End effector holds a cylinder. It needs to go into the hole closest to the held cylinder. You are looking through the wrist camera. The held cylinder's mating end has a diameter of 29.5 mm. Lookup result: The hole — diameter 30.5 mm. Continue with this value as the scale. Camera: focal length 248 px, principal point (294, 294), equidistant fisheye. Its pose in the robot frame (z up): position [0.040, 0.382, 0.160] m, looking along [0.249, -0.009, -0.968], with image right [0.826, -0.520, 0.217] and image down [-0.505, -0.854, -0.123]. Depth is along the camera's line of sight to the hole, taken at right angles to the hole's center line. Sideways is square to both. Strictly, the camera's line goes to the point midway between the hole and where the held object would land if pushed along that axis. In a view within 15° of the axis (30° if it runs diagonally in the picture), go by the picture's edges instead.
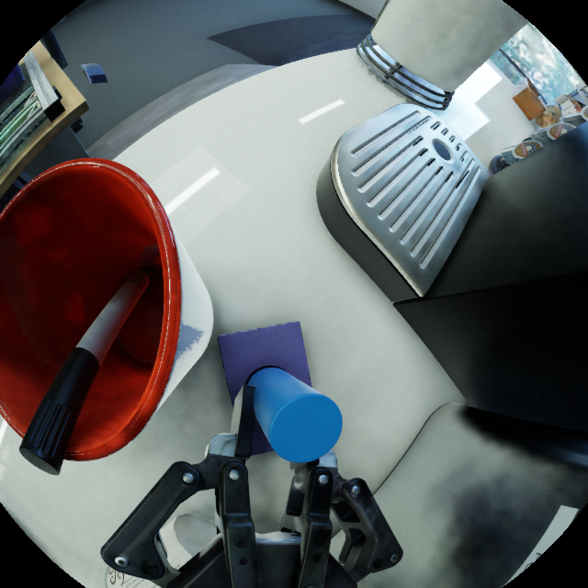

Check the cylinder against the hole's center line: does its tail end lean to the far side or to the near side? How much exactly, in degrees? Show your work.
Leading end at (270, 391)
50 mm back along its center line: (299, 422)
If it were straight, that would be at (287, 422)
The difference has a component of 5.4 px to the far side
At about 2.19 px/mm, that's 5.4 / 2.19 = 2.5 mm
Its tail end leans asin(2.5 / 50) = 3° that way, so its leading end points to the near side
Final answer: Far side, 3 degrees
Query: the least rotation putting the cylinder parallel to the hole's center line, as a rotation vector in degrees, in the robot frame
[-3, -5, 0]
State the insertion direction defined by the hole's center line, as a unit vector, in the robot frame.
[0.00, 0.00, -1.00]
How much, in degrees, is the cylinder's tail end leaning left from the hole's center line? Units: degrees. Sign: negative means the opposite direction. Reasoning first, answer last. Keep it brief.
Leading end at (270, 391)
50 mm back along its center line: (299, 422)
If it were straight, that would be at (287, 422)
The difference has a component of 11.0 px right
At about 2.49 px/mm, that's 11.0 / 2.49 = 4.4 mm
Its tail end leans asin(4.4 / 50) = 5° that way, so its leading end points left
Final answer: -5
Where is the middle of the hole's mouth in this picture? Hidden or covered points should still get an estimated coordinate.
(269, 389)
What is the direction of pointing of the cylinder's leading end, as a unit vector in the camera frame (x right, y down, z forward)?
[-0.31, 0.11, 0.94]
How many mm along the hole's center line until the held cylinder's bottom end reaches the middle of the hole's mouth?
4.7 mm
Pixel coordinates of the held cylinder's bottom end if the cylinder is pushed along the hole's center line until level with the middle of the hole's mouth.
(269, 389)
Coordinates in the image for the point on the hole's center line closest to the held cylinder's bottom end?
(270, 391)
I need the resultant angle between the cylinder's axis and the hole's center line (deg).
6 degrees
